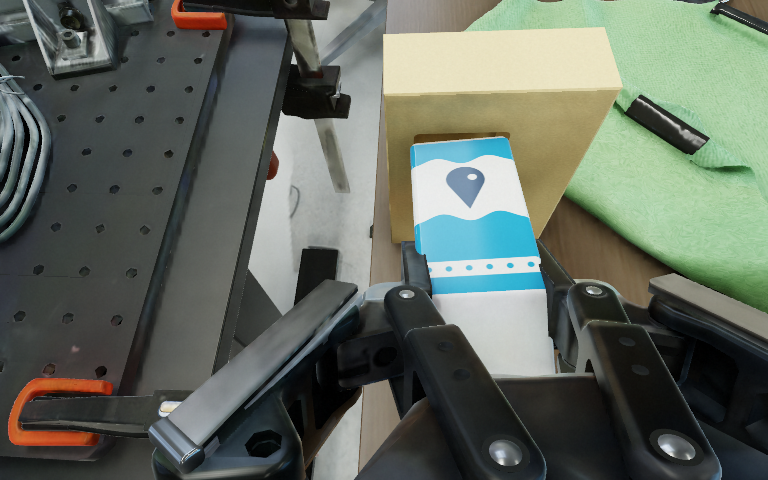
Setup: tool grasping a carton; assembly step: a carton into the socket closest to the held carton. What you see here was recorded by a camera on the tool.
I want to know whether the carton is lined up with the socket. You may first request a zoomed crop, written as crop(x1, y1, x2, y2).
crop(320, 60, 740, 480)
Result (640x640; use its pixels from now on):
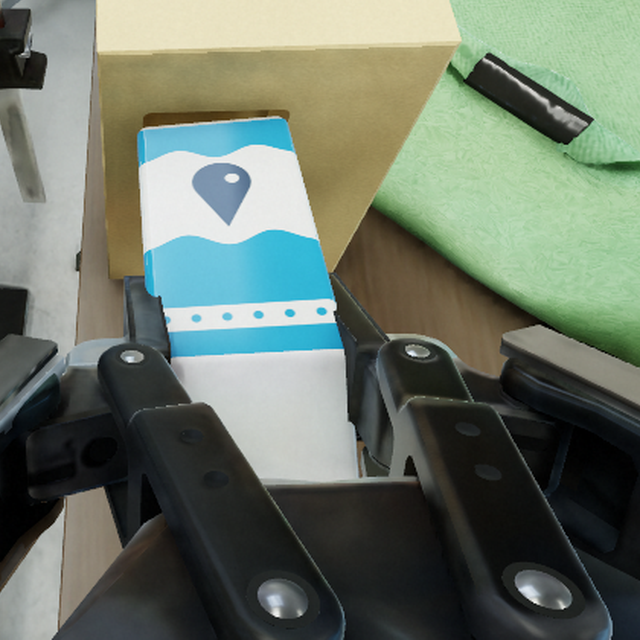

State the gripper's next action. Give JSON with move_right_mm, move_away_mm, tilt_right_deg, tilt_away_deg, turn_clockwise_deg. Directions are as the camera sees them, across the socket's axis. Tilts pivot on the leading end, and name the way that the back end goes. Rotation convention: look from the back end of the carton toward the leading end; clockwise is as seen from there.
{"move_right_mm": 0.3, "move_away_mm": 4.6, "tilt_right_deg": -2, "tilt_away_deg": 15, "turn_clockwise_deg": 5}

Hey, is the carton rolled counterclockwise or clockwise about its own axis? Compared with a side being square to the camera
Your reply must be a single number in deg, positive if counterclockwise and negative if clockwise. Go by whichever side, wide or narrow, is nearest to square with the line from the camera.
-6

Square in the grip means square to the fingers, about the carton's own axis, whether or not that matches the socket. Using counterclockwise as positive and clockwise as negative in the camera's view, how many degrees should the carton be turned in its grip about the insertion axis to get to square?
-6°

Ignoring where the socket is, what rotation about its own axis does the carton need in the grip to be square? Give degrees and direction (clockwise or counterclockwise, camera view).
6° clockwise

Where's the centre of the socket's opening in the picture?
[209, 155]

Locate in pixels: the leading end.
[210, 174]

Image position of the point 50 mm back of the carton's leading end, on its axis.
[230, 312]

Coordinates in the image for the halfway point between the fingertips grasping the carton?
[226, 308]

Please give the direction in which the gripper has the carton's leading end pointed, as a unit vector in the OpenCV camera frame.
[0.01, -0.75, 0.67]

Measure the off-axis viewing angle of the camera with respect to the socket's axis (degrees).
54°

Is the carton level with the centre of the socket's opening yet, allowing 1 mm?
no

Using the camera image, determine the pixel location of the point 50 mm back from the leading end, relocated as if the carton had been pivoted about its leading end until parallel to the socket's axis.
[225, 339]

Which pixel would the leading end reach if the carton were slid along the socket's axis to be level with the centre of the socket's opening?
[208, 146]

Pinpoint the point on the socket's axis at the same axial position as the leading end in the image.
[212, 183]
